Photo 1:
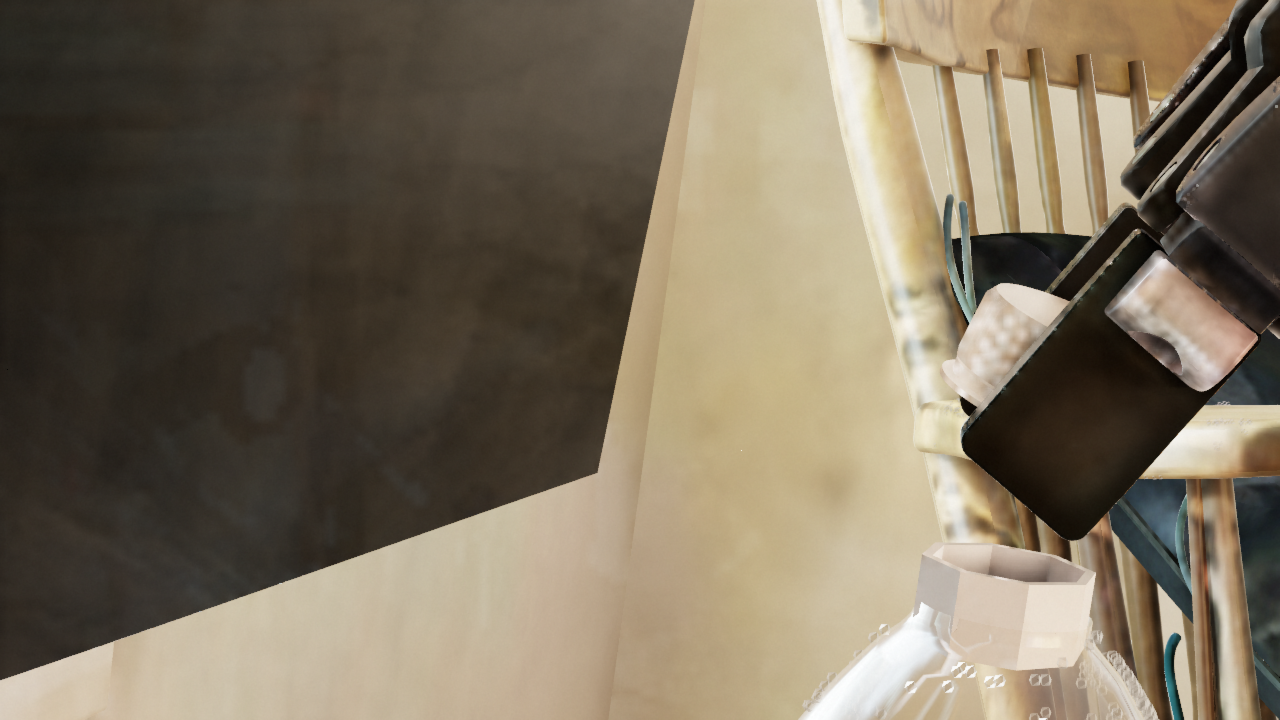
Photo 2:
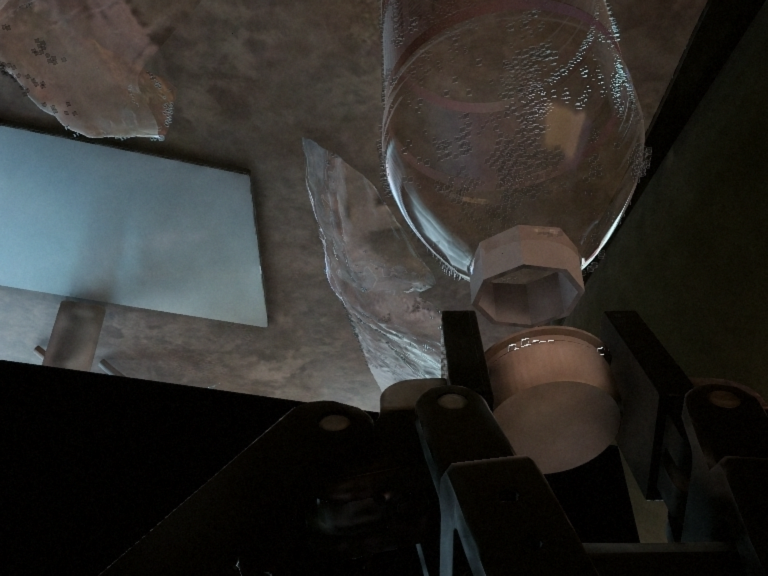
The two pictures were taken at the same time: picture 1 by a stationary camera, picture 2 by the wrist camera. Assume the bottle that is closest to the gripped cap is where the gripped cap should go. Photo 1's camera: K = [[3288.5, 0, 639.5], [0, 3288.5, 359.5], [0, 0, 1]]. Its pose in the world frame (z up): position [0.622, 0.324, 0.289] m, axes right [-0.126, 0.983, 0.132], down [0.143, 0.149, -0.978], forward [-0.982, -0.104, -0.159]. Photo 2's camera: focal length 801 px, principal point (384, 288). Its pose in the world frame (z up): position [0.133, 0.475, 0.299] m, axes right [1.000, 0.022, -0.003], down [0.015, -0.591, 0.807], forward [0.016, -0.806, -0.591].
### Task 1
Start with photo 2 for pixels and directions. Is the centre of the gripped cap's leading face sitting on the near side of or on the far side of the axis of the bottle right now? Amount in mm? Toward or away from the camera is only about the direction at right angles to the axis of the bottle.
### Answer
0.8 mm to the near side
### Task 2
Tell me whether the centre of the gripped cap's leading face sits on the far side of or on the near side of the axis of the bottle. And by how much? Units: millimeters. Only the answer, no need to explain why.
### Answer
0.8 mm to the near side
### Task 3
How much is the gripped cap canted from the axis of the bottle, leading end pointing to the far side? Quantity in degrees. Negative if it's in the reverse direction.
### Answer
15
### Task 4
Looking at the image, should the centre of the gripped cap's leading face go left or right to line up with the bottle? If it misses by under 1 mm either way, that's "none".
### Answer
none
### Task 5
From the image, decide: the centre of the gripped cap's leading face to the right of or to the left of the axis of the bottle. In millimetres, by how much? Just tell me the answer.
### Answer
0.4 mm right
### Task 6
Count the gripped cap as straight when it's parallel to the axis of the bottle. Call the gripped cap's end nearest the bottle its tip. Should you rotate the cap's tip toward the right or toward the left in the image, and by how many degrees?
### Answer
Toward the right, 7°
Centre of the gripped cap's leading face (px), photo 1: (1038, 416)
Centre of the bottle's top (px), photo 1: (1009, 563)
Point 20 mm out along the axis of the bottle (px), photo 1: (1030, 423)
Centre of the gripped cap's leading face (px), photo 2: (539, 379)
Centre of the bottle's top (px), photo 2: (527, 298)
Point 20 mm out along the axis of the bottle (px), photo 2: (537, 376)
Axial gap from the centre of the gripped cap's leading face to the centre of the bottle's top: 21.3 mm
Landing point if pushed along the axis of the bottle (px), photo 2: (529, 295)
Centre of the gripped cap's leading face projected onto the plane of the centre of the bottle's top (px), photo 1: (1015, 564)
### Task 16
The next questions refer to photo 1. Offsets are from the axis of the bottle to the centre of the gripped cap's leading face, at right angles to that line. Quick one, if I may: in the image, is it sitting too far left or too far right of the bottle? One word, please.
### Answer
right
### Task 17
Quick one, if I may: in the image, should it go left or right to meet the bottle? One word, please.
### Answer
left
